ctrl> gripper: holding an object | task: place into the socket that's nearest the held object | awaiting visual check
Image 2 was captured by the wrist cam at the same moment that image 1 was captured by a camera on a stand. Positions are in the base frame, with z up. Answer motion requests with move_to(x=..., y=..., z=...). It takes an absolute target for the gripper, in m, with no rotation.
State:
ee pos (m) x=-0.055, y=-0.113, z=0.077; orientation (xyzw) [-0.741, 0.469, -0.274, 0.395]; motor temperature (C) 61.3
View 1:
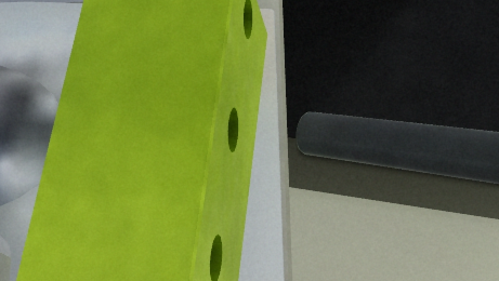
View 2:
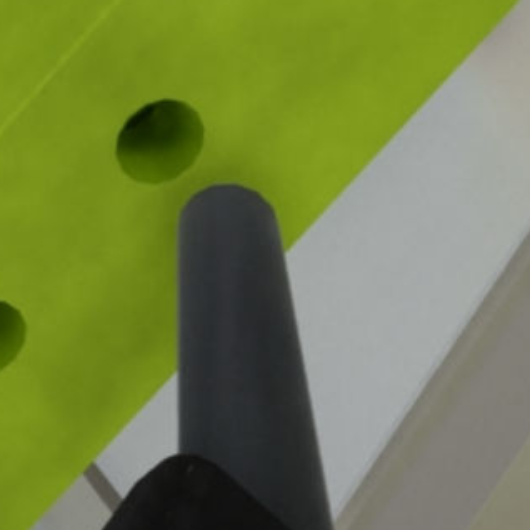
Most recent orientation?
[-0.741, 0.469, -0.274, 0.395]
